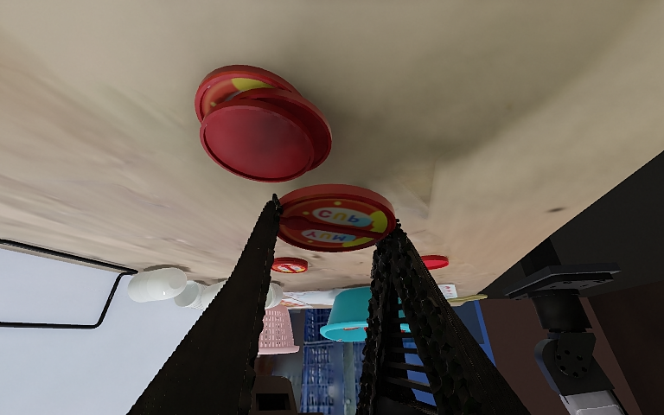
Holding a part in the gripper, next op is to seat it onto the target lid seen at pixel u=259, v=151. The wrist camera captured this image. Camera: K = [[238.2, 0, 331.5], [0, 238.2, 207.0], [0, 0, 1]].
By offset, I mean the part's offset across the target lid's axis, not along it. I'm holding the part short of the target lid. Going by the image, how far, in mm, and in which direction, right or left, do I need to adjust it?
34.2 mm, left

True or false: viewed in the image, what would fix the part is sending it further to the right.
False

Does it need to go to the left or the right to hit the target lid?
left

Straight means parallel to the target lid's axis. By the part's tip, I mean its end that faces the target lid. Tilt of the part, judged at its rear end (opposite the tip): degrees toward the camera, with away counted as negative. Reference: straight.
3.4°

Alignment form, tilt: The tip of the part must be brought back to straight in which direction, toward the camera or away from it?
The tip must be brought back 3.4° toward the camera.
